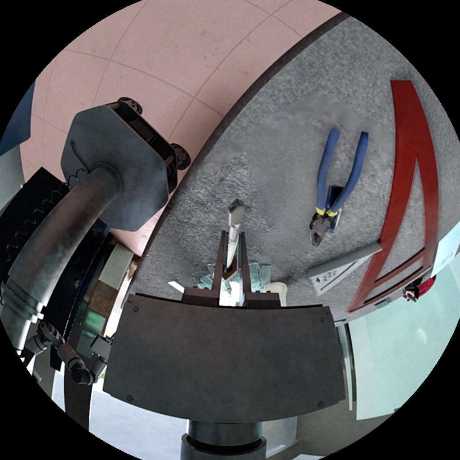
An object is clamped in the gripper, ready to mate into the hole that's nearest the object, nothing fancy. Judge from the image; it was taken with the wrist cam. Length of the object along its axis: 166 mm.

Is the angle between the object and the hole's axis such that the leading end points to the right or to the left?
left
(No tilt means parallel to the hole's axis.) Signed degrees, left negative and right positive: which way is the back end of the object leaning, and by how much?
+6°
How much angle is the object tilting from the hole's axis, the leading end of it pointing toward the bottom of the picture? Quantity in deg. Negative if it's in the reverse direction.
6
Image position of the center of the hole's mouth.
(228, 267)
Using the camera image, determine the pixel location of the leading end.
(227, 266)
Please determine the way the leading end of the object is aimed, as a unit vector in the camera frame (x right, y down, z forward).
[-0.07, 0.46, 0.88]
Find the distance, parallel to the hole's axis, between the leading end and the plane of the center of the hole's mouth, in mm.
Unclear from nearly end-on: roughly 0 to 11 mm. A look from the side would settle it.
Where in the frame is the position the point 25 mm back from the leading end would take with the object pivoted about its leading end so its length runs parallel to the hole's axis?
(226, 263)
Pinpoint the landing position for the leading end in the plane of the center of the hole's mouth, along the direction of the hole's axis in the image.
(227, 266)
